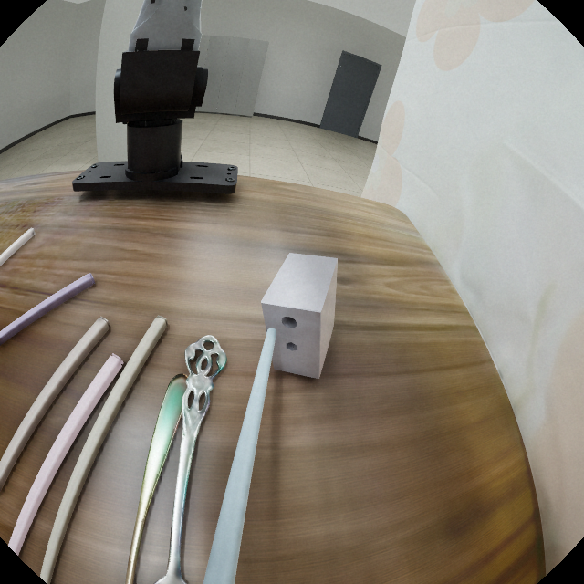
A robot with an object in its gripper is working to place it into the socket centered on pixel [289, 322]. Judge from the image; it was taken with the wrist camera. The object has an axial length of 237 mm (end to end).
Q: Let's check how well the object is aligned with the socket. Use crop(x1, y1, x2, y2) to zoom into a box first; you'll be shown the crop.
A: crop(230, 270, 330, 370)
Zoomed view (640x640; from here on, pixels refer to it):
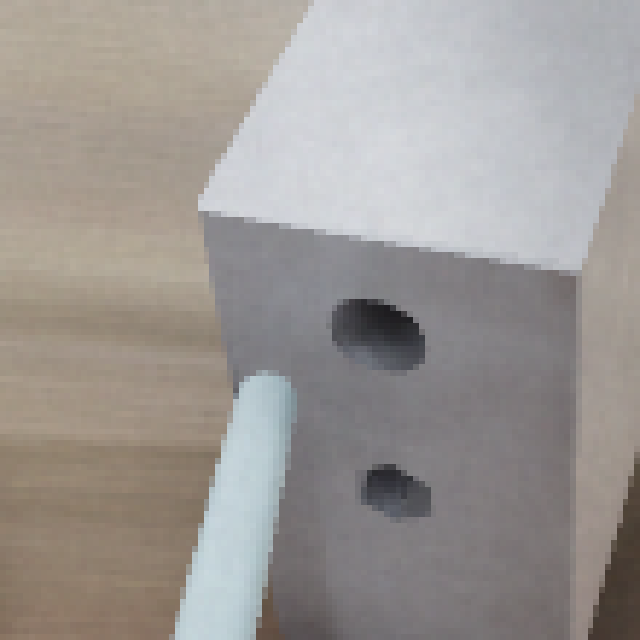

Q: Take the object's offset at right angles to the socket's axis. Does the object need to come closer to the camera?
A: Yes.

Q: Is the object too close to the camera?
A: No.

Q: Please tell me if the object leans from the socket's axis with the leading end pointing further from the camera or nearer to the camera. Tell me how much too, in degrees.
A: Further, 19 deg

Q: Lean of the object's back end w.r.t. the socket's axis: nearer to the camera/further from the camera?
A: Nearer

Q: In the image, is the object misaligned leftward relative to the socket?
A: Yes

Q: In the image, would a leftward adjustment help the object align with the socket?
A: No
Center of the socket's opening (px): (377, 336)
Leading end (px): (268, 391)
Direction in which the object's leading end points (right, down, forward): [0.06, -0.42, 0.91]
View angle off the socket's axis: 50 deg
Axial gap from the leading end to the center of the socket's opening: 4.6 mm
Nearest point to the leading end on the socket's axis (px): (356, 384)
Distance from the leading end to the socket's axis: 7.2 mm
